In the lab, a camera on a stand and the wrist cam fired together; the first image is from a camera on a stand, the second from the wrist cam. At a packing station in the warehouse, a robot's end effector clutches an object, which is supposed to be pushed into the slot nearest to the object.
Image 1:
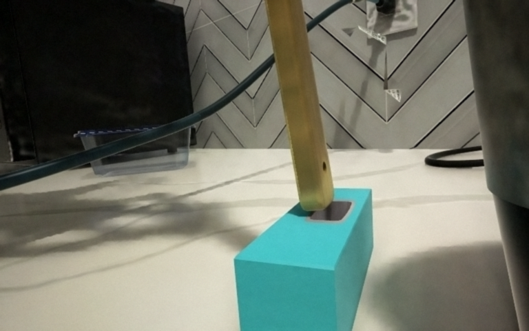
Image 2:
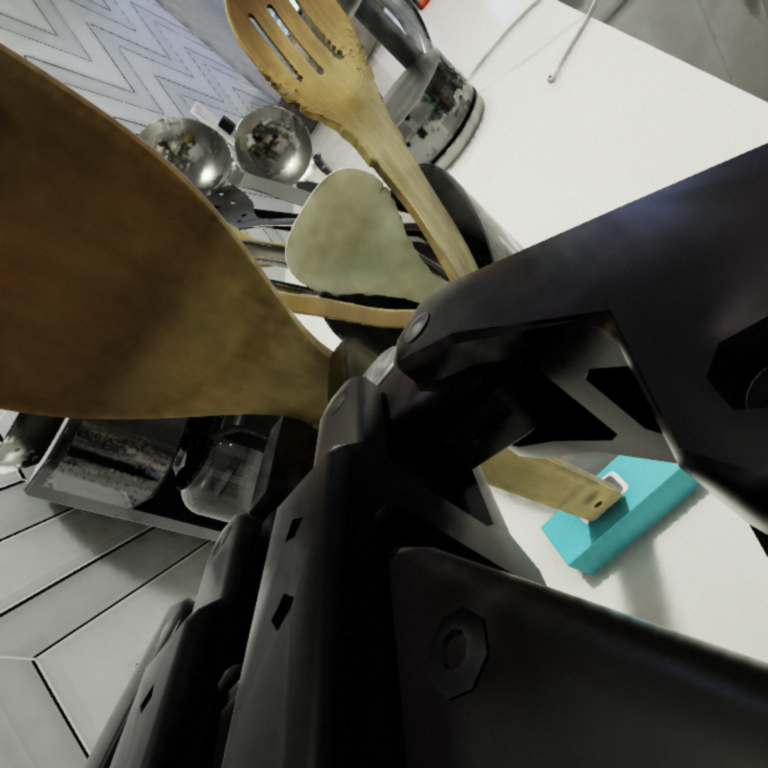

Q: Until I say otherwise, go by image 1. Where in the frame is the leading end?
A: (320, 205)

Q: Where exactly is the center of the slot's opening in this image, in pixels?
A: (332, 209)

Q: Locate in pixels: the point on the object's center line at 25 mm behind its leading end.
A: (309, 140)

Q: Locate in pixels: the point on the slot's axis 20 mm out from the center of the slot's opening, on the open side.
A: (330, 156)

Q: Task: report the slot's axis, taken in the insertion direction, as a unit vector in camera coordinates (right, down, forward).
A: [0.08, 0.99, 0.14]

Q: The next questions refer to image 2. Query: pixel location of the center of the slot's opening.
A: (599, 496)

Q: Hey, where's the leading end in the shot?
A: (603, 503)

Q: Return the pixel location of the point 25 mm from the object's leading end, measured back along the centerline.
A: (583, 494)

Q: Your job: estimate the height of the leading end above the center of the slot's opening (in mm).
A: 1.3

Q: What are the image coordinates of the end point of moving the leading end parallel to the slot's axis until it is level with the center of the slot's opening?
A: (604, 503)

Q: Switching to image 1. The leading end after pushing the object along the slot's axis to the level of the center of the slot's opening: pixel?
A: (320, 209)

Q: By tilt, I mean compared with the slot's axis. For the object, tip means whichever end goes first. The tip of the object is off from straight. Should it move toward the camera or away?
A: away

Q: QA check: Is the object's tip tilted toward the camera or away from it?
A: The tip is tilted 2° toward the camera.

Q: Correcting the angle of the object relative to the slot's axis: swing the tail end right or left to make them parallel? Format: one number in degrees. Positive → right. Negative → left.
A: 6

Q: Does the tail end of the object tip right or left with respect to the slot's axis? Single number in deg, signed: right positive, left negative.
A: -6

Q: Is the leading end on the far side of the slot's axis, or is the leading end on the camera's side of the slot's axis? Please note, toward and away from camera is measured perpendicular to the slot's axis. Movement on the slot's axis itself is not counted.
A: far side

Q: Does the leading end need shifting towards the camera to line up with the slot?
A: yes
